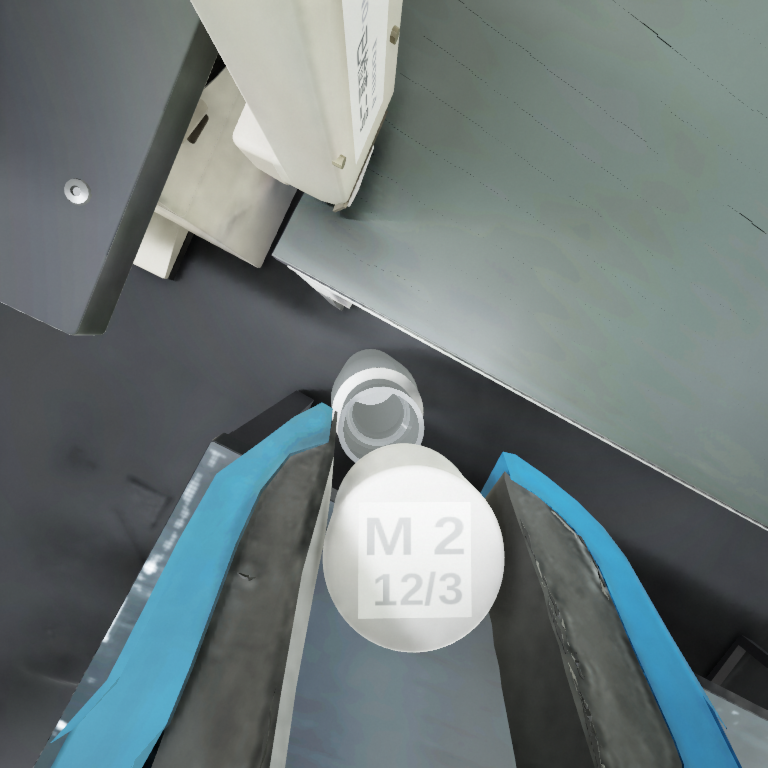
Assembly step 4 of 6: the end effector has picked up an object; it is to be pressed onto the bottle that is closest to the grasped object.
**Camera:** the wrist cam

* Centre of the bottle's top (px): [381, 429]
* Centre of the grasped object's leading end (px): [403, 513]
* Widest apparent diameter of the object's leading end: 141 px
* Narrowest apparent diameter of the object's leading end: 137 px
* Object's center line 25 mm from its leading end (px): [413, 554]
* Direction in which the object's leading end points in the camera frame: [-0.03, 0.05, 1.00]
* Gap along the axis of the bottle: 36.2 mm
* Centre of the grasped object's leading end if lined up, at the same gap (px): [388, 465]
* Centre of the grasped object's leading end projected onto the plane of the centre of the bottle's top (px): [392, 464]

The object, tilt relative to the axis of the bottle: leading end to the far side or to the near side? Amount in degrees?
Far side, 12°

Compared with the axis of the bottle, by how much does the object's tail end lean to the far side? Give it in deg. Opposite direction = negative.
-12

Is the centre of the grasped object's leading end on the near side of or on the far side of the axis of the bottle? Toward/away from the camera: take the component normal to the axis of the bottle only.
Far side

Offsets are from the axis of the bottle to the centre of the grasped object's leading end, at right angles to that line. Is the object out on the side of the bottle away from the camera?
Yes
